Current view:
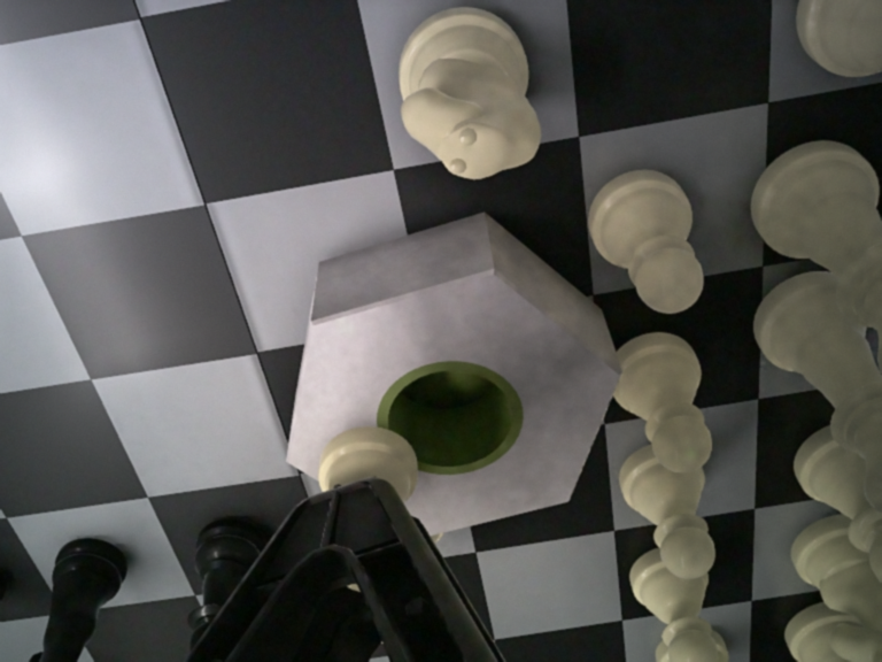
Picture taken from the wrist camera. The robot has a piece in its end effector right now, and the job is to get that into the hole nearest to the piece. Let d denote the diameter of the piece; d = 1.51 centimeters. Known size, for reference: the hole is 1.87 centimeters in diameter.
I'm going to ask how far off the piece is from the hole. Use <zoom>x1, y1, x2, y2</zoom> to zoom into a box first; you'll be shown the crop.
<zoom>130, 212, 580, 662</zoom>
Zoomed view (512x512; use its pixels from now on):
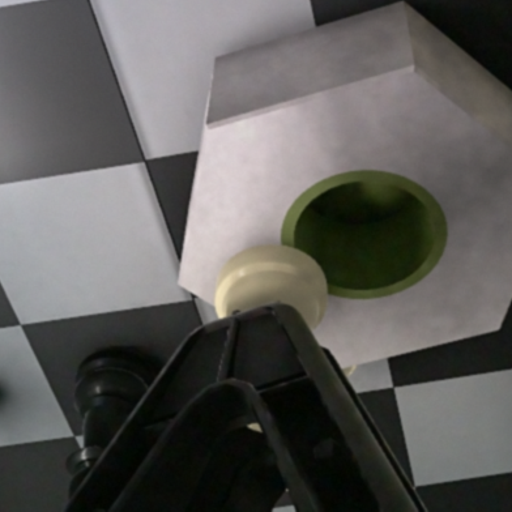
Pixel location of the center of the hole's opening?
(364, 237)
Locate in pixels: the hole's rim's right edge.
(434, 236)
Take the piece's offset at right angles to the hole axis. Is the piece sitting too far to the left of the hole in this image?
Yes
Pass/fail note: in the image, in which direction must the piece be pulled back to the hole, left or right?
Right
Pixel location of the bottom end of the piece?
(271, 285)
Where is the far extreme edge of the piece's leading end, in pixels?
(273, 325)
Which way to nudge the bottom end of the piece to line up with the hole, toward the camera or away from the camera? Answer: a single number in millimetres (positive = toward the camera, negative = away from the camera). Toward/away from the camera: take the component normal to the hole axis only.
8.2
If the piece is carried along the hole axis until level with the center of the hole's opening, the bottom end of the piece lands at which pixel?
(271, 285)
